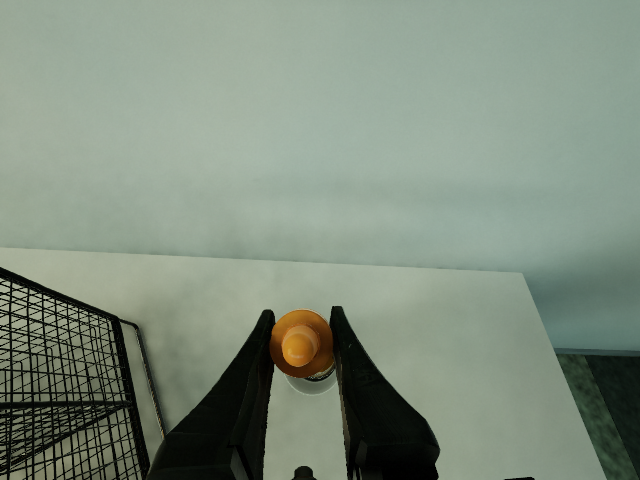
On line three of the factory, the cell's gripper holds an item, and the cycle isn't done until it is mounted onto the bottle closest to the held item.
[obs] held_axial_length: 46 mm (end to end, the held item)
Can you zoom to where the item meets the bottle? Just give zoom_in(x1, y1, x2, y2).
zoom_in(250, 280, 390, 420)
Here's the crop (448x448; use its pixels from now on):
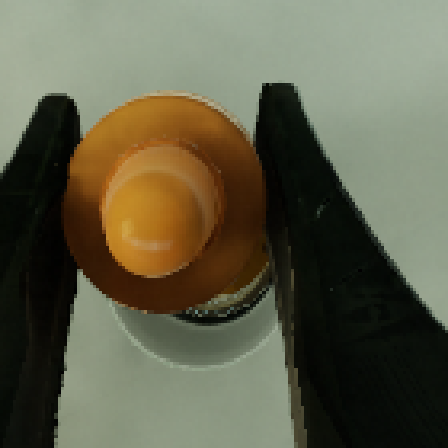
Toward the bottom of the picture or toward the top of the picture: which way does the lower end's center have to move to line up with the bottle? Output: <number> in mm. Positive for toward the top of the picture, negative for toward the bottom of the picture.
-2
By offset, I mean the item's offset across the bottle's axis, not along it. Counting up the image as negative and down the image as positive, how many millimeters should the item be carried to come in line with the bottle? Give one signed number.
+2 mm
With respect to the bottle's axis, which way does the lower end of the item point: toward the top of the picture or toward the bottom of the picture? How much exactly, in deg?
up, 14°
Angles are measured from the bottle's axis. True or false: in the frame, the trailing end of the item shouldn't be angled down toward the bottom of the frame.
True
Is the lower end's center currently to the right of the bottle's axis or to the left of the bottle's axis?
left
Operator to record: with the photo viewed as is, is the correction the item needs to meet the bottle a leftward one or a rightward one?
Rightward
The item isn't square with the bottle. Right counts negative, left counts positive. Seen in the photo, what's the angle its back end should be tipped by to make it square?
-2°
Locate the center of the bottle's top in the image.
(214, 227)
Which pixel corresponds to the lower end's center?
(169, 188)
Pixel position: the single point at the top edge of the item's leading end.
(171, 89)
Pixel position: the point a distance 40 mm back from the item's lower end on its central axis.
(157, 223)
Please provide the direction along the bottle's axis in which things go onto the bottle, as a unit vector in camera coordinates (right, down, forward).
[-0.07, 0.49, 0.87]
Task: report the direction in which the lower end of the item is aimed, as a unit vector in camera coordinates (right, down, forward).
[-0.03, 0.27, 0.96]
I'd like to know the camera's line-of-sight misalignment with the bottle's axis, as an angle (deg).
7°
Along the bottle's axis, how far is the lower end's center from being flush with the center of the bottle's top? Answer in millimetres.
Can't tell exactly from nearly end-on: roughly 36 to 56 mm. A side view would settle it.
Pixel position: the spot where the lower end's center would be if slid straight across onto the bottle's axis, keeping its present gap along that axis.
(229, 199)
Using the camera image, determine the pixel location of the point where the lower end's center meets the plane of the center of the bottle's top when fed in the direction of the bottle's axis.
(167, 218)
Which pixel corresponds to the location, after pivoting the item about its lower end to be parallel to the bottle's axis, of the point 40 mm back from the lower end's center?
(172, 138)
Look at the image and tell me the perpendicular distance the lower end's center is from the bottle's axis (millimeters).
10 mm
